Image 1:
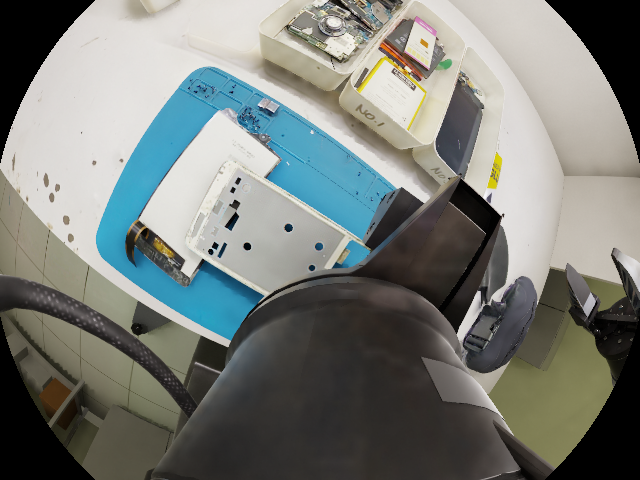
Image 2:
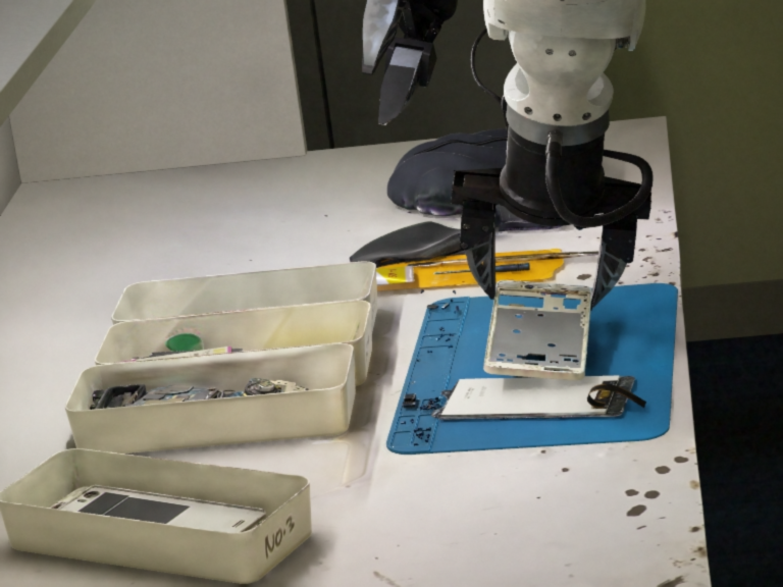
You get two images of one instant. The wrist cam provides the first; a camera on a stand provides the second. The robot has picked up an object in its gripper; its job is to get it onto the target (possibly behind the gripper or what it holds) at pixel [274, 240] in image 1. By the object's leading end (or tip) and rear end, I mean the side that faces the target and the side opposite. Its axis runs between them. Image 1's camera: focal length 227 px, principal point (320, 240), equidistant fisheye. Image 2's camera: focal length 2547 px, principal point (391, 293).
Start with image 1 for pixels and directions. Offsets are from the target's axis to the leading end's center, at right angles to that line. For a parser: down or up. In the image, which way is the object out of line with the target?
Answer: down
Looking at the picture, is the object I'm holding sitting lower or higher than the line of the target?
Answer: lower
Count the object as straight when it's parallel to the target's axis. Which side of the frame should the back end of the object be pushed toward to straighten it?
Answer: Right
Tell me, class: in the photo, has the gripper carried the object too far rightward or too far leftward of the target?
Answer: It has carried it too far rightward.
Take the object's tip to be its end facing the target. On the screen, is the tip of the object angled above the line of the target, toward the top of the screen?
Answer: Yes
